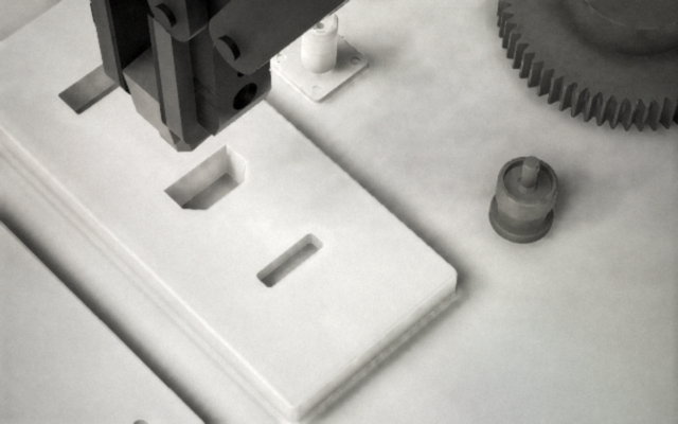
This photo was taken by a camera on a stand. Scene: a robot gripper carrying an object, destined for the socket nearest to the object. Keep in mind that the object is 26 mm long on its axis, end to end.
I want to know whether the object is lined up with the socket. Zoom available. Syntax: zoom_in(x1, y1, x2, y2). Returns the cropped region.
zoom_in(100, 40, 300, 240)
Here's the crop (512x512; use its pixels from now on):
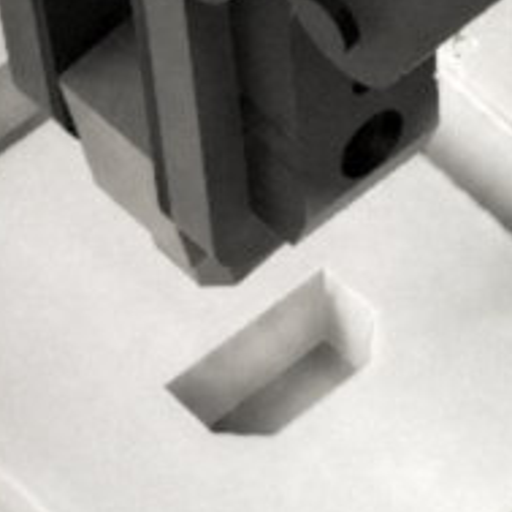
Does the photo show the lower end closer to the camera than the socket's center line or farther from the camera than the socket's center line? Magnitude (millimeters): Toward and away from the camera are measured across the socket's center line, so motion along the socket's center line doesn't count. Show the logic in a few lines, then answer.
Lower end at [259, 210], socket at [282, 360]
Gap along the axis ≈ 23.5 mm
Pushed straight in, it lands at [264, 368]
Its miss has a component of 8.0 px closer to the camera
Scale that way ≈ 9.58 px/mm
Offset = 8.0 / 9.58 = 0.8 mm
So: 0.8 mm closer
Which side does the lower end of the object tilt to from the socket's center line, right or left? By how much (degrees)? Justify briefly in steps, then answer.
Lower end at [259, 210]
10 mm back along its center line: [238, 145]
If it were straight, that would be at [256, 139]
The difference has a component of 18.8 px left
At about 12.29 px/mm, that's 18.8 / 12.29 = 1.5 mm
Its top leans asin(1.5 / 10) = 9° that way, so its lower end points right
So: 9° right
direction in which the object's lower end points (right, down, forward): [0.11, 0.49, 0.86]
